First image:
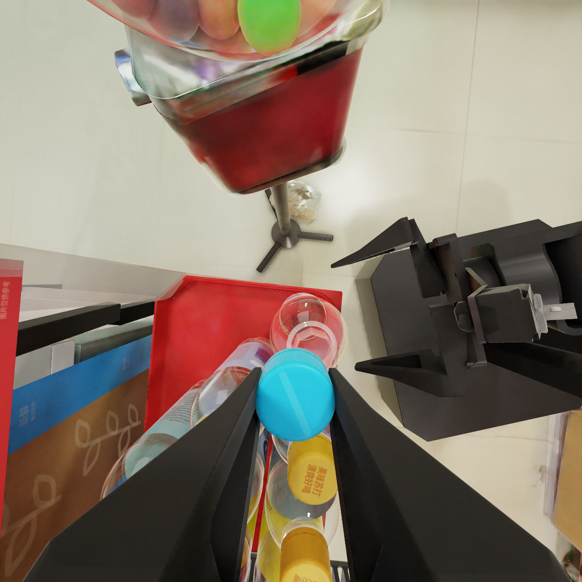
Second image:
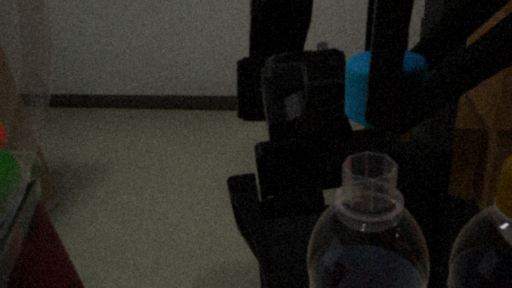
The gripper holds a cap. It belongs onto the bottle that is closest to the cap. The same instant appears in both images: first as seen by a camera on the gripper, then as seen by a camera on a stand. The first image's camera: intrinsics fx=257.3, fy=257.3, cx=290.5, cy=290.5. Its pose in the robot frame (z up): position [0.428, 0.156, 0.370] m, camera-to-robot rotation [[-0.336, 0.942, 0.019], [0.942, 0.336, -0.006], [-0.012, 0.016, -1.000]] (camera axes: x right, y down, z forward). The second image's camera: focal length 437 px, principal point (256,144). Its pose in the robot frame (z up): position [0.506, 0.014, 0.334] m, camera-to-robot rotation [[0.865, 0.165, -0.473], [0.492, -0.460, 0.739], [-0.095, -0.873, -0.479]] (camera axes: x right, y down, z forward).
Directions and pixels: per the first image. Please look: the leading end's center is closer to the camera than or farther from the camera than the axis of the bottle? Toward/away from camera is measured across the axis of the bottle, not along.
farther
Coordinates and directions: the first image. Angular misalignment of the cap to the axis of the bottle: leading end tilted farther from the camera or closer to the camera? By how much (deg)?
0°
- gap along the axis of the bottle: 31.7 mm
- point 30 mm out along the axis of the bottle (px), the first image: (319,372)
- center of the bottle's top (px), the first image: (313,354)
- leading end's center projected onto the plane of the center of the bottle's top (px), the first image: (294,360)
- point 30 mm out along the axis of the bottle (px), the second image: (371,103)
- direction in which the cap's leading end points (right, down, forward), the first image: [0.01, -0.02, 1.00]
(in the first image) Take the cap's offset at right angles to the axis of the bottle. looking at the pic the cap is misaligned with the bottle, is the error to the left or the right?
to the left
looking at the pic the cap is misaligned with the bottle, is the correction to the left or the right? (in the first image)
to the right
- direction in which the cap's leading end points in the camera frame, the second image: [0.09, 0.88, 0.47]
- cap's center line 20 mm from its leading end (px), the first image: (295,403)
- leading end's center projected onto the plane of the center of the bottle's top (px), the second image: (380,178)
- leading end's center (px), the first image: (294,381)
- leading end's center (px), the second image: (383,110)
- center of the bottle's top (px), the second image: (369,165)
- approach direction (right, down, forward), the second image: [0.10, 0.87, 0.48]
